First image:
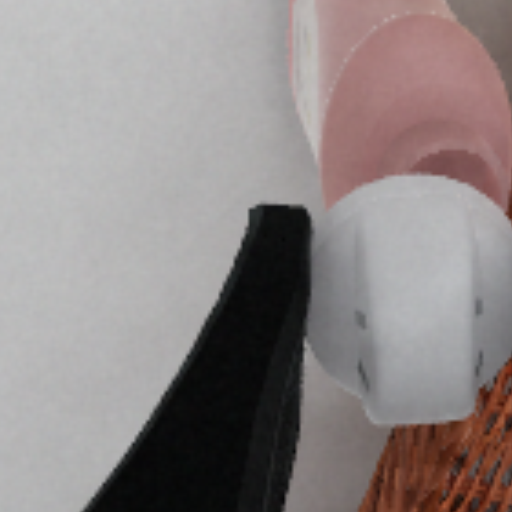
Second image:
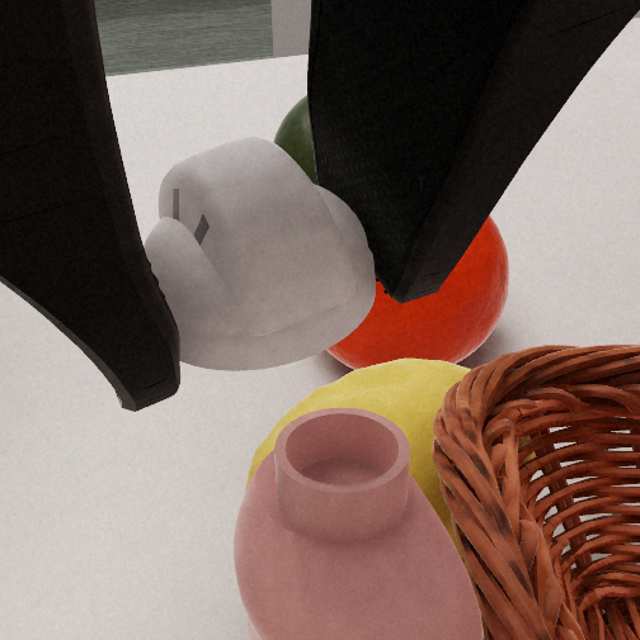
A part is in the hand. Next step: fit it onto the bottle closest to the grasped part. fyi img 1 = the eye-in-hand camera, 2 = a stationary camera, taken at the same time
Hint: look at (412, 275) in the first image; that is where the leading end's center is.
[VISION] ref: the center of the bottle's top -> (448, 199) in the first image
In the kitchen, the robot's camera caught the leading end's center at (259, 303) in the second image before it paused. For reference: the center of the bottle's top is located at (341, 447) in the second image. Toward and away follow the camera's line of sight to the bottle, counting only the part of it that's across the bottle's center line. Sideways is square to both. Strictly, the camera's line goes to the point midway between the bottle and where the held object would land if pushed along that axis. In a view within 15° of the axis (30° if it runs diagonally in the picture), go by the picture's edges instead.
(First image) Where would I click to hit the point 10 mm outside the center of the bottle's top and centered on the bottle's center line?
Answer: (463, 229)
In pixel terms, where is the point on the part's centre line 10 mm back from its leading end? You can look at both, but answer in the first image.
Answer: (418, 319)
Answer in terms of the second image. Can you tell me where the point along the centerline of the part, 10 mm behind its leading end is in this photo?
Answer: (246, 231)
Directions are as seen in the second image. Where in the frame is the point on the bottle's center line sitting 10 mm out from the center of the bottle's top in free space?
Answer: (341, 390)
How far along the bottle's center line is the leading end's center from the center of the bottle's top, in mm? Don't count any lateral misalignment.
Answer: 25.3 mm
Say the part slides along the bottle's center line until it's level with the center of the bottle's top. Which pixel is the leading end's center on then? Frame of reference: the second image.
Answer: (270, 461)
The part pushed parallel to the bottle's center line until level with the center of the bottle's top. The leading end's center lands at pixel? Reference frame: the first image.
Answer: (380, 192)
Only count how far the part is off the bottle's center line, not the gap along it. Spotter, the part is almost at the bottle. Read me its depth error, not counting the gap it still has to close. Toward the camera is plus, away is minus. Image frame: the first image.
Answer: +5.8 mm
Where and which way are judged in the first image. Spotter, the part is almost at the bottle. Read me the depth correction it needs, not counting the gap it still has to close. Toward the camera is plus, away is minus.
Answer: -5.8 mm
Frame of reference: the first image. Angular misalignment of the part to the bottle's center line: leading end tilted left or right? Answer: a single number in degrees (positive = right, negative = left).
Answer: 7
